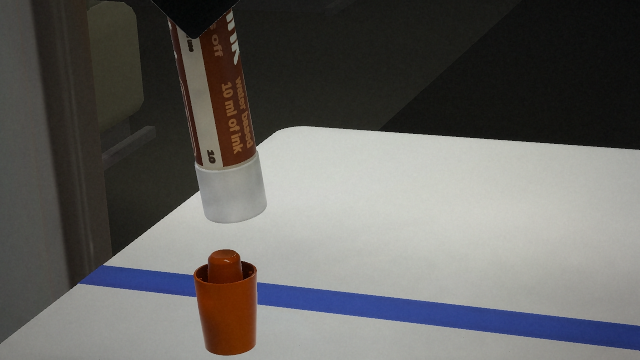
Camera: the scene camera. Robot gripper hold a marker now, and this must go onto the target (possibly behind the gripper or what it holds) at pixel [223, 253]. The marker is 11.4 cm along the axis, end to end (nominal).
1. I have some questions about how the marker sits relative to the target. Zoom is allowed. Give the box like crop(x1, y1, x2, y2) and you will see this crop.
crop(130, 80, 370, 320)
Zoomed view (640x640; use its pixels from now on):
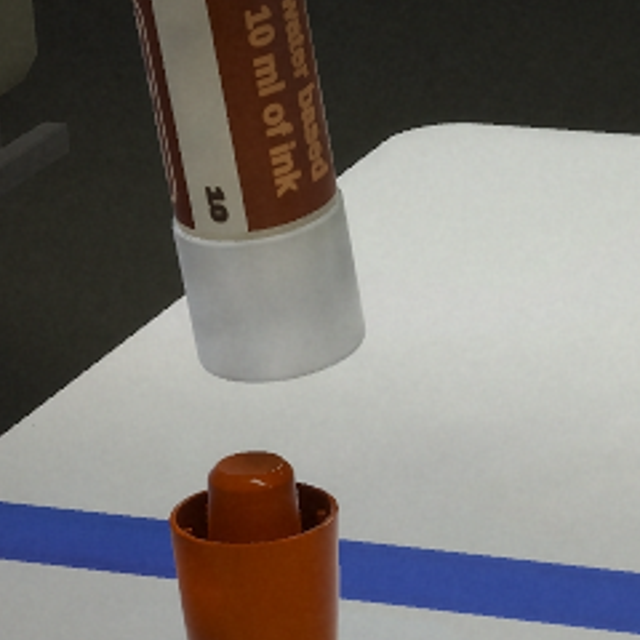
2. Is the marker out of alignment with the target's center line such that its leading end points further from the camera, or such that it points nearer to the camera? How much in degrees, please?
4° further
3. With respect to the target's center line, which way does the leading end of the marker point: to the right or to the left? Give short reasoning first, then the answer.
Leading end at [282, 345]
30 mm back along its center line: [234, 84]
If it were straight, that would be at [262, 73]
The difference has a component of 29.1 px to the left
At about 9.75 px/mm, that's 29.1 / 9.75 = 3.0 mm
Its top leans asin(3.0 / 30) = 6° that way, so its leading end points to the right
Answer: Right
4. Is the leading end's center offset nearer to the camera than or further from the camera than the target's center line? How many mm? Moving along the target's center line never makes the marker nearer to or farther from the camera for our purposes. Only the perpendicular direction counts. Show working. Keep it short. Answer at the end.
Leading end at [282, 345], target at [249, 463]
Gap along the axis ≈ 11.5 mm
Pushed straight on, it lands at [290, 446]
Its miss has a component of 13.7 px further from the camera
Scale that way ≈ 3.53 px/mm
Offset = 13.7 / 3.53 = 3.9 mm
Answer: 3.9 mm further
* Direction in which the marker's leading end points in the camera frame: [0.14, 0.90, 0.41]
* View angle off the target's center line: 68°
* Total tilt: 7°
